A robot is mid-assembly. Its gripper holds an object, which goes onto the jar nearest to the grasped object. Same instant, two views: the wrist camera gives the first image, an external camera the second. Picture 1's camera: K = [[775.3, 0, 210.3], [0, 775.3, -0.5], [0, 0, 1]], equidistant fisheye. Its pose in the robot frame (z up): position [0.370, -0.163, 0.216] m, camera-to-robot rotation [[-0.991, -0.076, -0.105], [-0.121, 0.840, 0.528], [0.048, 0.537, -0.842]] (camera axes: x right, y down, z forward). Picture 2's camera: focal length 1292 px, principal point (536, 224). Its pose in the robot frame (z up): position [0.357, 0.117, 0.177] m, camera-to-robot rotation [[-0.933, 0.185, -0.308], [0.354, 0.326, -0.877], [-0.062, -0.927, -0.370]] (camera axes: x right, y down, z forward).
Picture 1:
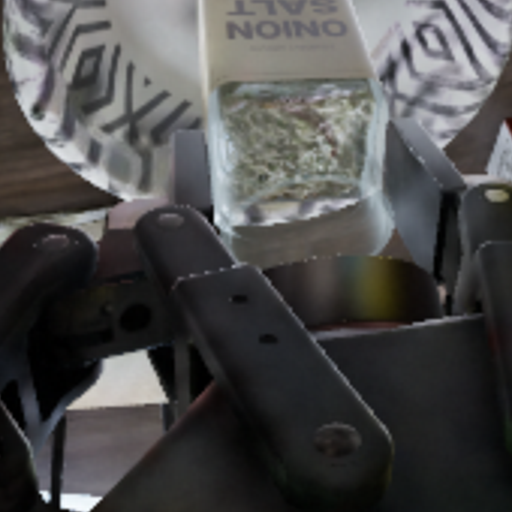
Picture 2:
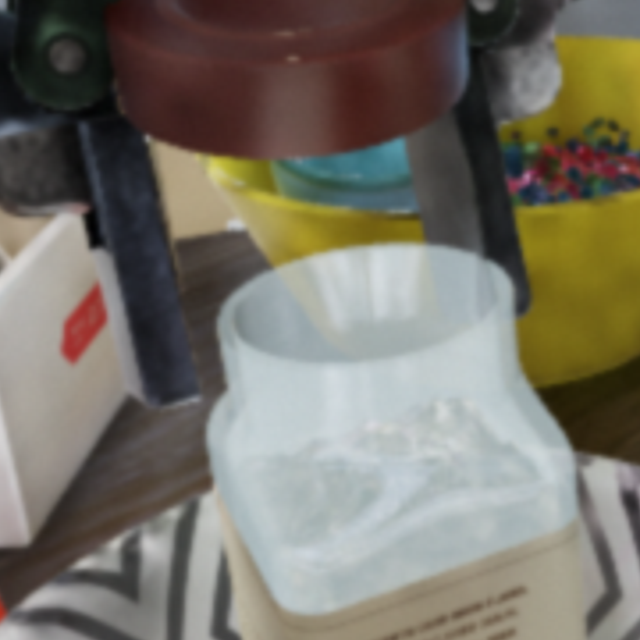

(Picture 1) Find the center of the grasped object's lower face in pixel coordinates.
(321, 310)

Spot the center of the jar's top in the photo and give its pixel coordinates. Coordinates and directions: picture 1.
(309, 235)

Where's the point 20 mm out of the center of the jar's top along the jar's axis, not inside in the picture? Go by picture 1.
(322, 308)

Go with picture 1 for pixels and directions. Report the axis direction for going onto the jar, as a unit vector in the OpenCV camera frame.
[-0.05, -0.54, 0.84]

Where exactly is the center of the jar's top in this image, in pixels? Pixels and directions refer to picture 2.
(366, 300)

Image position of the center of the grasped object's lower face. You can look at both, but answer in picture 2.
(296, 81)

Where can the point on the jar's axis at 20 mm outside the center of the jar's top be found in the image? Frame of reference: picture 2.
(349, 155)

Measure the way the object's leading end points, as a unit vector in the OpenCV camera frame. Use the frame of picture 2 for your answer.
[-0.01, 0.86, 0.51]

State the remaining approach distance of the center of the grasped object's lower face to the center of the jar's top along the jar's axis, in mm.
28 mm

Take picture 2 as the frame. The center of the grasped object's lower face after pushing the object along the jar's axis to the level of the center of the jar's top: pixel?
(323, 277)

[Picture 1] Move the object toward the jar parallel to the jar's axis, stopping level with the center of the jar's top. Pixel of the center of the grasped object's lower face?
(302, 203)

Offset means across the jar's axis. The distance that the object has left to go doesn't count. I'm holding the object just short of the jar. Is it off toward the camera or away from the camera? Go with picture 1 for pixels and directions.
It's off toward the camera.

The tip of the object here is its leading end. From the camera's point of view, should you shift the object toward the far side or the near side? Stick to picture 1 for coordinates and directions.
The far side

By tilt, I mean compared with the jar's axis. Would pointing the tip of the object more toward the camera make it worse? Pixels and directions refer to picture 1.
Yes

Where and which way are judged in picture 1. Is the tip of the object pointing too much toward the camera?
Yes

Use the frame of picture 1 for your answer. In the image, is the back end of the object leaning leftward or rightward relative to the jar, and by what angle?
Leftward, 3°

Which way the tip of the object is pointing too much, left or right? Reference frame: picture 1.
It points too much to the right.
